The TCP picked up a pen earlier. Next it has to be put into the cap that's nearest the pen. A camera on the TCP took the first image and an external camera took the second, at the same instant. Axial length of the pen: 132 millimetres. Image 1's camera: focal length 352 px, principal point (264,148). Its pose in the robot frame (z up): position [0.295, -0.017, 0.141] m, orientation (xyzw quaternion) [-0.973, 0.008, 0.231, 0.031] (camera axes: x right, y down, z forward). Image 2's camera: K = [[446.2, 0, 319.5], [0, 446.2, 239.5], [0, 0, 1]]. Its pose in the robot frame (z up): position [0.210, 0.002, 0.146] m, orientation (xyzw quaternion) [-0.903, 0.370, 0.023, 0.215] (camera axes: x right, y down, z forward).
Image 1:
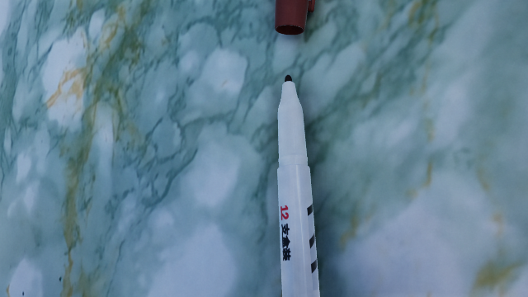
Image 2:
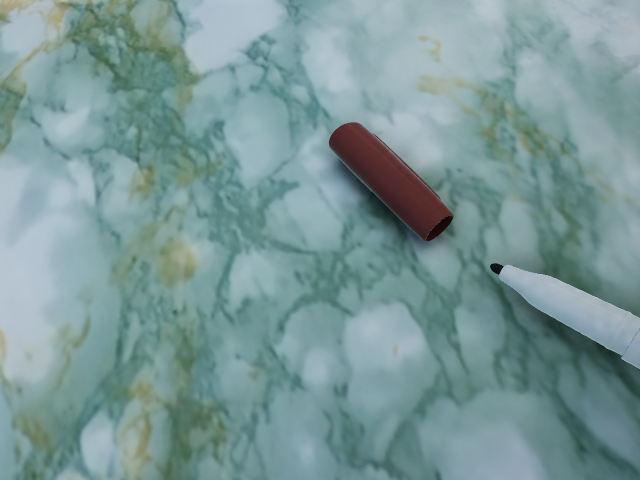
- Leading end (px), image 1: (288,75)
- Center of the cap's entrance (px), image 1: (289,30)
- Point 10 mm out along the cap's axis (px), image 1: (287,58)
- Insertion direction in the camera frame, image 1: [0.08, -1.00, 0.01]
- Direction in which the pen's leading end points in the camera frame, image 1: [-0.03, -0.95, 0.32]
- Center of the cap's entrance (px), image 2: (439,228)
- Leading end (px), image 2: (490,265)
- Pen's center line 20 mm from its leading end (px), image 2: (571,306)
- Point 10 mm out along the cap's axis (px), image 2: (466,254)
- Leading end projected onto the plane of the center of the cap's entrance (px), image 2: (444,221)
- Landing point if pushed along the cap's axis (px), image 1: (291,27)
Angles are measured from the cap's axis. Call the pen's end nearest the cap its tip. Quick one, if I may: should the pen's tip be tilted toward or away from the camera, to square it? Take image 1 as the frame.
Toward
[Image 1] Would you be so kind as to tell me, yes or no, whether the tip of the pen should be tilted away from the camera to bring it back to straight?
No
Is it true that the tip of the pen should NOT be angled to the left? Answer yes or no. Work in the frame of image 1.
yes
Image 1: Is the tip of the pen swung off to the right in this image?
No.
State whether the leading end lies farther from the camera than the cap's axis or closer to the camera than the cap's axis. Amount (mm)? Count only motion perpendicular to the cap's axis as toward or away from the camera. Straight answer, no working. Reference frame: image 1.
3 mm closer
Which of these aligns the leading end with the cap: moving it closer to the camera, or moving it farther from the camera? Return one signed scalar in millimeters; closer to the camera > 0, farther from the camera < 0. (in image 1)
-3
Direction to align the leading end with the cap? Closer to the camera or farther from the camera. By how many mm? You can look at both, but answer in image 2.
2 mm farther
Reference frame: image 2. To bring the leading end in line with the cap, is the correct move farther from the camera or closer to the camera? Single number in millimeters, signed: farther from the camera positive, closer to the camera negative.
2
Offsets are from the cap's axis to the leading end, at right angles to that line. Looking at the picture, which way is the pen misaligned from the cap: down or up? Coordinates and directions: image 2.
Up
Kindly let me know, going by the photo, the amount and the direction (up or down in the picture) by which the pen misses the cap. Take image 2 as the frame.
Up, 2 mm
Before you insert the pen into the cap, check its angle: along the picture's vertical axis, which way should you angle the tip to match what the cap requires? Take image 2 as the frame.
Up
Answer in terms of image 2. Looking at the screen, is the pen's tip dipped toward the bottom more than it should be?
Yes
